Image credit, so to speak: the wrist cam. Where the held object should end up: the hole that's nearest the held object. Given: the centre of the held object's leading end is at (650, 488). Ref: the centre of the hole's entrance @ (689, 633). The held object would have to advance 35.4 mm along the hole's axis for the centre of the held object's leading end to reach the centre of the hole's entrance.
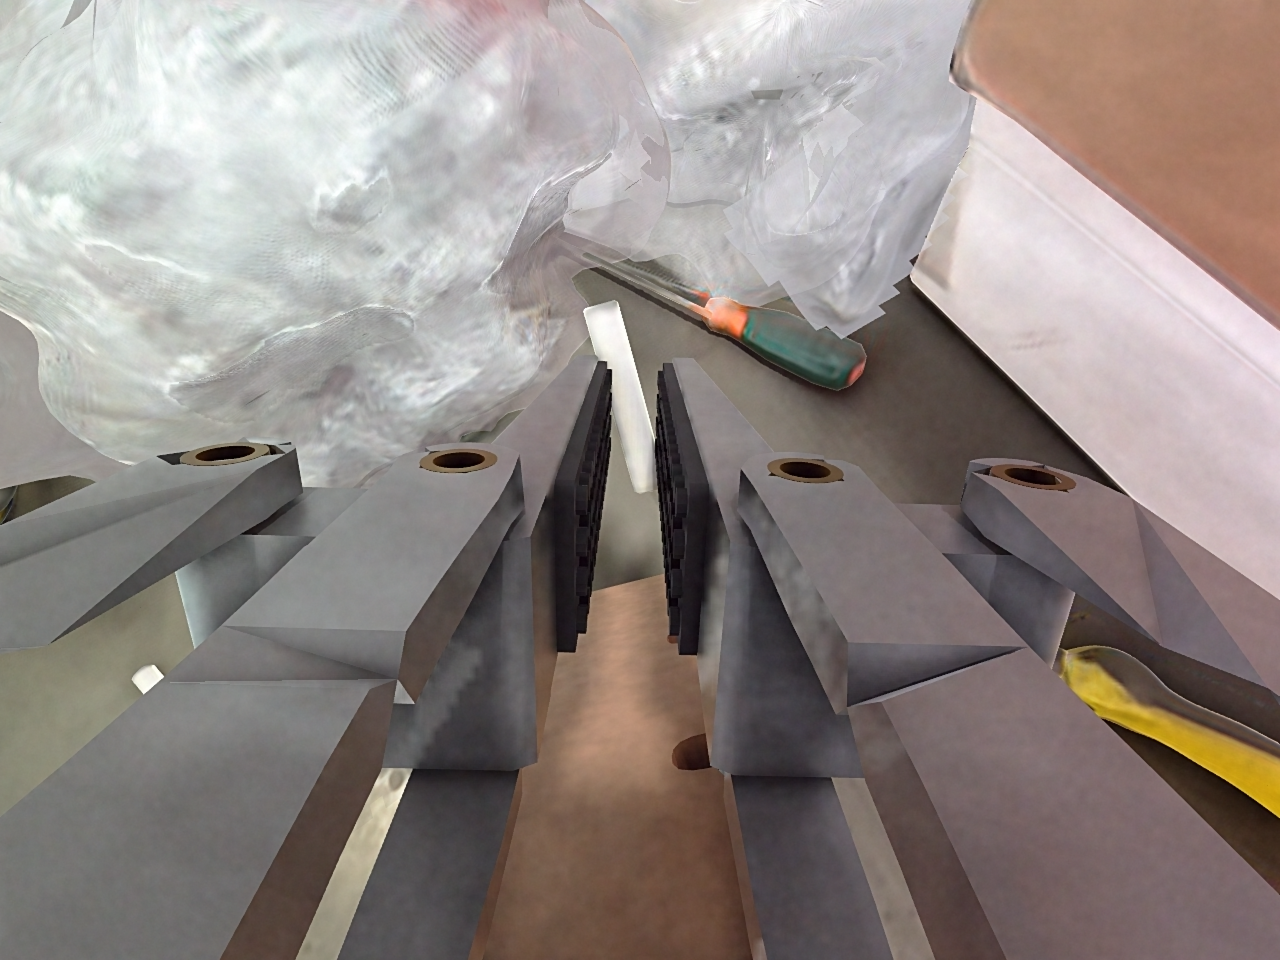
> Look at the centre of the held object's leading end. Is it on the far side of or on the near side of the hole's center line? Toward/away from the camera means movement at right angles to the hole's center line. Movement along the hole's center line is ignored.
Near side

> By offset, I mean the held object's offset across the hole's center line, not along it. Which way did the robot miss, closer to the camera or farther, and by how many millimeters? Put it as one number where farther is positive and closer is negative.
-3.8 mm

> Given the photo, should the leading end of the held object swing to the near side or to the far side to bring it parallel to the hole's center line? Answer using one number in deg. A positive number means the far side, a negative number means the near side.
-10

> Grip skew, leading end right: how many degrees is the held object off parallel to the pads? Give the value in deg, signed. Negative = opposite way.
17

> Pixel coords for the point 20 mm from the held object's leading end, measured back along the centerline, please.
(626, 400)

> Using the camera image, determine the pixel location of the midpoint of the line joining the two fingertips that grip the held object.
(633, 411)

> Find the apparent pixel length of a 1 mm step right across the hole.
4.3

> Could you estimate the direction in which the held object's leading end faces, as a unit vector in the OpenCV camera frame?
[0.26, 0.93, 0.26]

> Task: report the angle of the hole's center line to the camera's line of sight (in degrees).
71 degrees

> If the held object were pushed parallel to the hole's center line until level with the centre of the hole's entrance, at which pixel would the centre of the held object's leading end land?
(690, 639)
